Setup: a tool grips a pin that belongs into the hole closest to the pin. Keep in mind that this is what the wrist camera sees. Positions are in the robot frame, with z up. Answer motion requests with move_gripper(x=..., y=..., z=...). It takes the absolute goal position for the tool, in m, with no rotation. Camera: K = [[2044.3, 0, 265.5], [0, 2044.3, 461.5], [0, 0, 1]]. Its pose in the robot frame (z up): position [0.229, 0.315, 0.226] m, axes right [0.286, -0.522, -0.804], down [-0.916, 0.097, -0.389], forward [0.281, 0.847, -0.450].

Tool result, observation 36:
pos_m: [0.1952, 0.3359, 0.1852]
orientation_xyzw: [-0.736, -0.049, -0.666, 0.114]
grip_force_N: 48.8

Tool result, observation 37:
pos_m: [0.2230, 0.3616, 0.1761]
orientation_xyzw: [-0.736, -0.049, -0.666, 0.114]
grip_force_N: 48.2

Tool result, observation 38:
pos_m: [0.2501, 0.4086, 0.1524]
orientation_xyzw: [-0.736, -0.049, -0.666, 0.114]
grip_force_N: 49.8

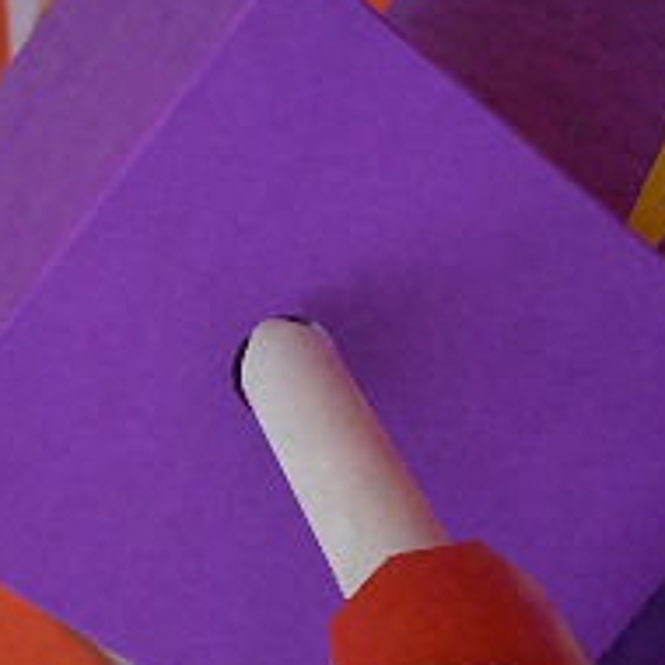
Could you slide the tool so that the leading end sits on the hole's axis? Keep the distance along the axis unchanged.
move_gripper(x=0.2478, y=0.4100, z=0.1474)
